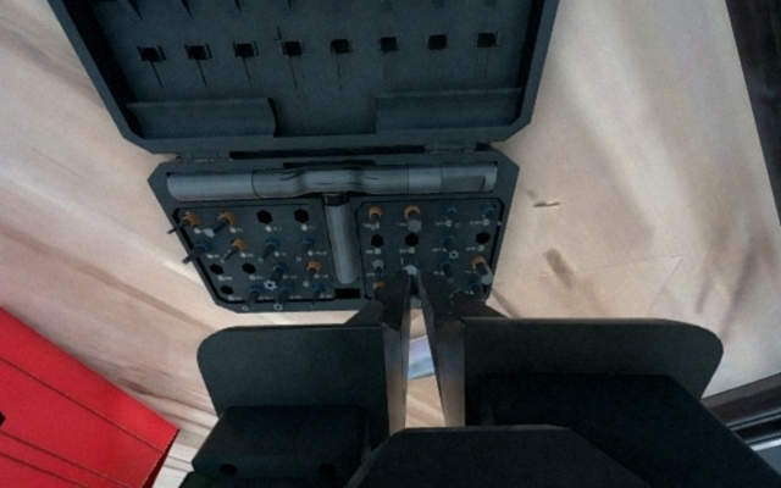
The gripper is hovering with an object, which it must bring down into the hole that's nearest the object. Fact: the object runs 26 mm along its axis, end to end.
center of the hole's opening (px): x=412, y=240
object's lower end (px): x=408, y=257
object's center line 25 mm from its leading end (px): x=413, y=295
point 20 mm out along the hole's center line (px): x=415, y=262
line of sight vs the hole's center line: 30°
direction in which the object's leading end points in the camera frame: [-0.02, -0.57, 0.82]
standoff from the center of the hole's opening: 8.7 mm
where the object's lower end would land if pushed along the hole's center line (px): x=407, y=248
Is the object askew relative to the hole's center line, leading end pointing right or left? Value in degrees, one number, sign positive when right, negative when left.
0
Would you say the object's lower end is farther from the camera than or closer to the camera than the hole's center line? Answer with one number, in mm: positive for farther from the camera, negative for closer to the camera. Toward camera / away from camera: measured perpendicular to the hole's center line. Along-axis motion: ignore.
4.6
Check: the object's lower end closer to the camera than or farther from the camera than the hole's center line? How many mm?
farther, 4.6 mm
